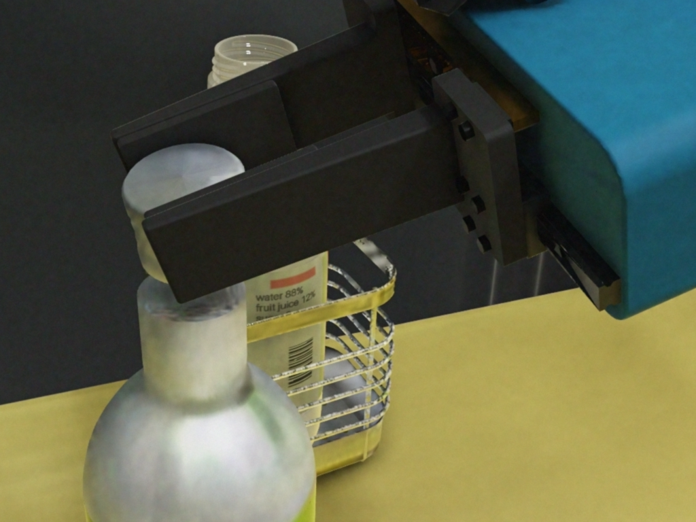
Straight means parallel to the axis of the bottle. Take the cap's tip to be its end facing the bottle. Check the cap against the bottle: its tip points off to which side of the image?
Right
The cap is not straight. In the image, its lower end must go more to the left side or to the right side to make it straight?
left
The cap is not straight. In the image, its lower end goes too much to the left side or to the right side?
right
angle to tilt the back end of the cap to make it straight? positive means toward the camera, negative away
-7.8°
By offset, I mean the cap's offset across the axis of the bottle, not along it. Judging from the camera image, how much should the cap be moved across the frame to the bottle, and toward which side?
2 mm toward the left
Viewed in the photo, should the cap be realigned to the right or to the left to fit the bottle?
Left
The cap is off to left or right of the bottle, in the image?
Right
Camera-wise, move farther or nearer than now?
Nearer
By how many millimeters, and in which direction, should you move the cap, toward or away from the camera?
2 mm toward the camera
